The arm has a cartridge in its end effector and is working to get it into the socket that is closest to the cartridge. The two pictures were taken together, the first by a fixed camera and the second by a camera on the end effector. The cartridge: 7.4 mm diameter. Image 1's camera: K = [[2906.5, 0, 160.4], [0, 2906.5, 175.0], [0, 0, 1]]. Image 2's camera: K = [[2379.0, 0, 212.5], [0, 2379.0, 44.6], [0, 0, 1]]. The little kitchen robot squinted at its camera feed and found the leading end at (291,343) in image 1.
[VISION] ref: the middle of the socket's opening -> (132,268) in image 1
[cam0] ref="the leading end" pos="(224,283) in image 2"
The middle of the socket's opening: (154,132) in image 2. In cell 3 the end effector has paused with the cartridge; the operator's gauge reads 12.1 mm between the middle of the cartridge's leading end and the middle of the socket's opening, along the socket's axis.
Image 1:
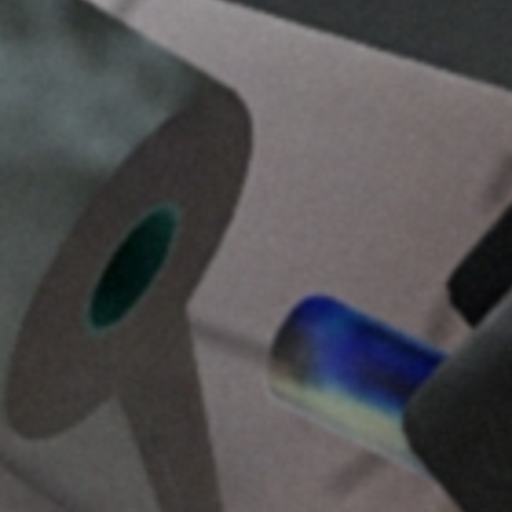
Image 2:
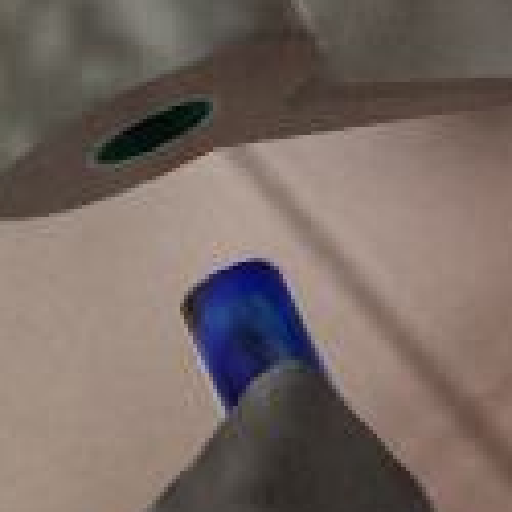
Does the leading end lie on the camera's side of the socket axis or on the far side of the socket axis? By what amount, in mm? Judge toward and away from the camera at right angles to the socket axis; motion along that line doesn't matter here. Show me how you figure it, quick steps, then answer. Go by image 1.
Image 1: leading end at (291,343), socket at (132,268)
Image 2: leading end at (224,283), socket at (154,132)
Let g be the gap along the axis, d the offset away from image 1's camera, and s the offset downward in image 1
s ≈ -1.5 mm
In image 1 it looks 10.9 mm out along the axis: 0.94 g + 0.34 d = 10.9
In image 2 it looks -0.1 mm across the axis (right is positive): 0.78 d - 0.63 s = -0.1
Solving: g = 12.1 mm, d = -1.3 mm
Answer: Camera's side, 1.3 mm
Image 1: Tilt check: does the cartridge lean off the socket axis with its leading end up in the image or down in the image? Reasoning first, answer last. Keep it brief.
Leading end at (291,343)
10 mm back along its center line: (427,409)
If it were straight, that would be at (422,428)
The difference has a component of 17.9 px up in the image
At about 16.29 px/mm, that's 17.9 / 16.29 = 1.1 mm
Its back end leans asin(1.1 / 10) = 6° that way, so its leading end points down in the image
Answer: Down
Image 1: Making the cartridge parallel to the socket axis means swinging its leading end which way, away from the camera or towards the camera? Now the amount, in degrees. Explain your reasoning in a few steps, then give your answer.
If it were straight, the cartridge would be seen about 73° from end-on
It's seen about 68° from end-on
Its back end leans 73 - 68 = 5° towards the camera, so its leading end points away from the camera
Answer: Towards, 5°
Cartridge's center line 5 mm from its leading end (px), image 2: (254,347)
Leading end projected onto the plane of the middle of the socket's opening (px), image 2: (150,126)
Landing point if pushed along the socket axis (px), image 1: (139,245)
